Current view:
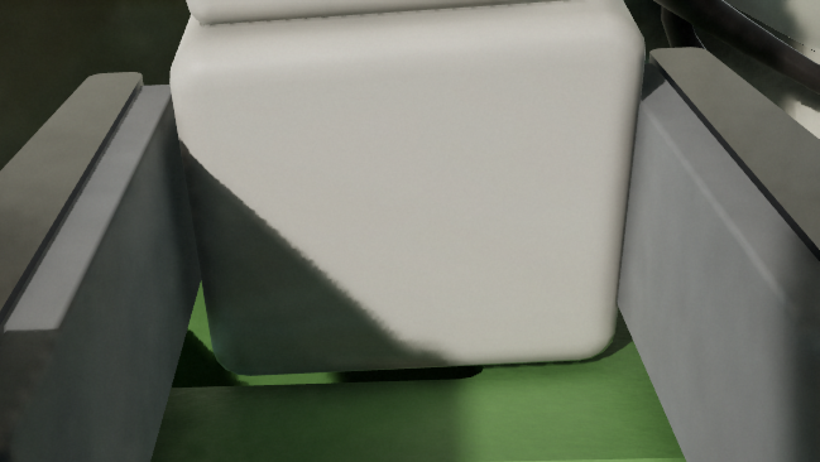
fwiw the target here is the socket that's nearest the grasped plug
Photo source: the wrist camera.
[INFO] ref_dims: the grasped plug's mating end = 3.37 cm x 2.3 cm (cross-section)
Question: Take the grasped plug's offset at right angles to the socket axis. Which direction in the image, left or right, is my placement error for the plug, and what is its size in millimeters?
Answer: Right, 11.3 mm
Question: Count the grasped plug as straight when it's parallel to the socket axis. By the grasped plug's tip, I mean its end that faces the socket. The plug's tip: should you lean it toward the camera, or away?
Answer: toward
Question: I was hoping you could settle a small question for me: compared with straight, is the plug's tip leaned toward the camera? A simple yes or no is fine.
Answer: No
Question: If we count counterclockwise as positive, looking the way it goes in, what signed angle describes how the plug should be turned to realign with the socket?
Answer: -4°
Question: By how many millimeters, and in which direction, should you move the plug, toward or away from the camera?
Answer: 3.1 mm away from the camera
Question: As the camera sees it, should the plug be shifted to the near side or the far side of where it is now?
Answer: the far side
